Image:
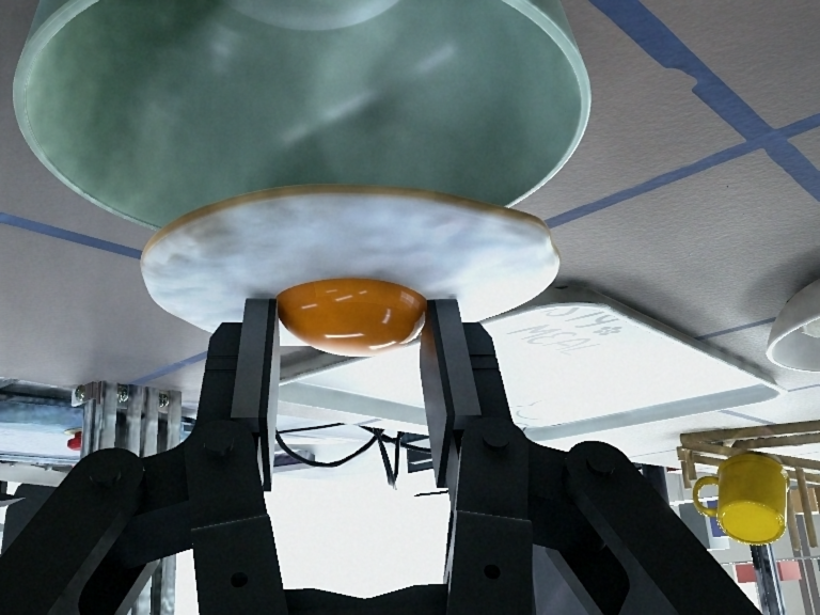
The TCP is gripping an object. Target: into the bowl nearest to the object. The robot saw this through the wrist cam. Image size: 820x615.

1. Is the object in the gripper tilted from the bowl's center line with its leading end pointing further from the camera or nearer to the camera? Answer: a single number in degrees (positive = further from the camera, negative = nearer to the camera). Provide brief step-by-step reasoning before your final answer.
Leading end at [354, 271]
10 mm back along its center line: [355, 312]
If it were straight, that would be at [356, 312]
The difference has a component of 0.3 px further from the camera
At about 1.43 px/mm, that's 0.3 / 1.43 = 0.2 mm
Its tail end leans asin(0.2 / 10) = 1° that way, so its leading end points nearer to the camera
Final answer: -1
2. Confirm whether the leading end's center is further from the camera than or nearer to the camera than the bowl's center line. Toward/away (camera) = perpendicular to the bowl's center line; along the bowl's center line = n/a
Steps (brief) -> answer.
Leading end at [354, 271], bowl at [314, 146]
Gap along the axis ≈ 22.9 mm
Pushed straight in, it lands at [351, 182]
Its miss has a component of 36.1 px further from the camera
Scale that way ≈ 2.15 px/mm
Offset = 36.1 / 2.15 = 16.8 mm
Final answer: Further
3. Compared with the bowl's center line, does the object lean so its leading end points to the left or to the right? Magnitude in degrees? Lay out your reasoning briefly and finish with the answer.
Leading end at [354, 271]
10 mm back along its center line: [355, 312]
If it were straight, that would be at [356, 312]
The difference has a component of 0.6 px to the left
At about 4.44 px/mm, that's 0.6 / 4.44 = 0.1 mm
Its tail end leans asin(0.1 / 10) = 1° that way, so its leading end points to the right
Final answer: 1° right
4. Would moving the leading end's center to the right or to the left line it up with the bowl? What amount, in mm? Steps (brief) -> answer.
Leading end at [354, 271], bowl at [314, 146]
Gap along the axis ≈ 22.9 mm
Pushed straight in, it lands at [351, 182]
Its miss has a component of 35.5 px to the right
Scale that way ≈ 4.39 px/mm
Offset = 35.5 / 4.39 = 8.1 mm
Final answer: 8.1 mm left
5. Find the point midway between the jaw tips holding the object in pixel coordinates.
[352, 347]
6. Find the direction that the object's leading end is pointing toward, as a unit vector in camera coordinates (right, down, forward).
[-0.04, -0.95, 0.31]
